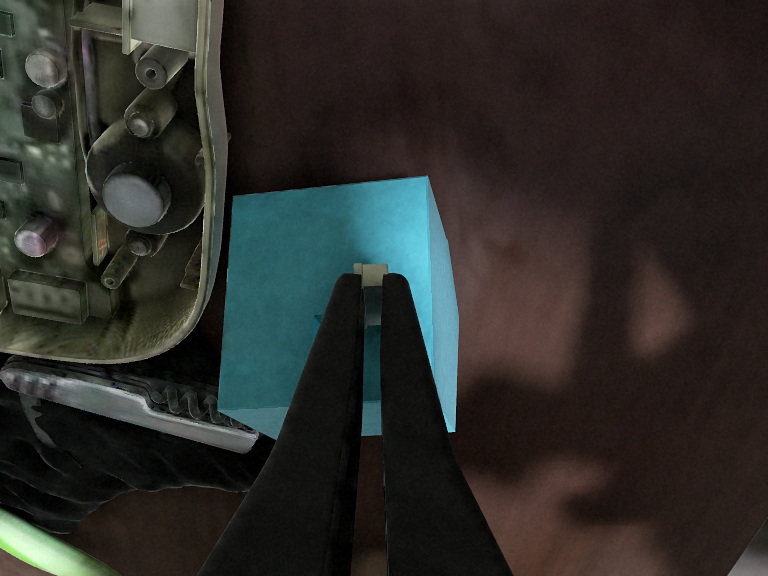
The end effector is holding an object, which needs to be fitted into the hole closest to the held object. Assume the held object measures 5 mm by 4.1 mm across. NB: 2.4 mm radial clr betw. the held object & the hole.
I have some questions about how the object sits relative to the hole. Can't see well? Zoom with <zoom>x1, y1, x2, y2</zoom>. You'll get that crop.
<zoom>240, 120, 530, 410</zoom>
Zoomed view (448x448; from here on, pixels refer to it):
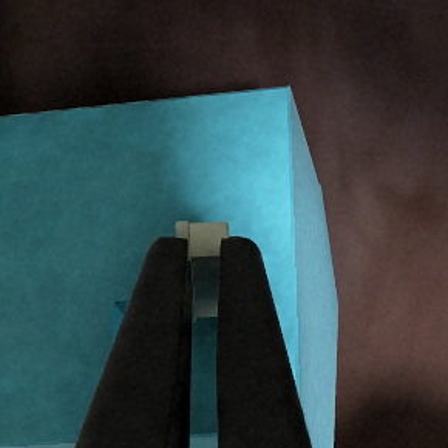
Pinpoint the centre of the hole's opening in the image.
[151, 333]
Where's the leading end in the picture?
[206, 304]
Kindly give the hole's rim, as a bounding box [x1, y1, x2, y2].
[111, 298, 191, 371]
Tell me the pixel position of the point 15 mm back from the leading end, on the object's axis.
[204, 251]
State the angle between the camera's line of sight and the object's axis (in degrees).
20°
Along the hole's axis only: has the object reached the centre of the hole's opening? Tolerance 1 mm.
no
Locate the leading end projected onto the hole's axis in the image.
[120, 298]
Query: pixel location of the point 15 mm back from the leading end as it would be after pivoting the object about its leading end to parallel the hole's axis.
[174, 254]
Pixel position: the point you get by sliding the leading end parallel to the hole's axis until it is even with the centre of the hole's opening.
[230, 339]
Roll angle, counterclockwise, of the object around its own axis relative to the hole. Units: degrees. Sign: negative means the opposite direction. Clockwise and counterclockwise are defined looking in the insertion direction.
3
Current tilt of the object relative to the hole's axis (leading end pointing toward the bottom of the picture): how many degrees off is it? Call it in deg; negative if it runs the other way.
1
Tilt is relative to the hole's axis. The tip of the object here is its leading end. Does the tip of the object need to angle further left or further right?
Further right
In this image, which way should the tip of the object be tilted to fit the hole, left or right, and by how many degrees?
Right, 11 degrees
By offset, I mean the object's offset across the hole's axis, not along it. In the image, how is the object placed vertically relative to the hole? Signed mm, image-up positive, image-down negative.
-1.3 mm
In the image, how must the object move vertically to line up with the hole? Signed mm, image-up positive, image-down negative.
+1.3 mm
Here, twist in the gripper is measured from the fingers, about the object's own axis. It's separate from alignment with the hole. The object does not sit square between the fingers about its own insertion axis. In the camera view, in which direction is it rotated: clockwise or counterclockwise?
Counterclockwise
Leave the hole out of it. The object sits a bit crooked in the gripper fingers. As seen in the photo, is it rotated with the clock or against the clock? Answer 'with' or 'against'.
against
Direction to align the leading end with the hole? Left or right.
left
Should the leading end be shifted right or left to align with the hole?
left
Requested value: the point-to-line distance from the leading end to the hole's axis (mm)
9.7 mm
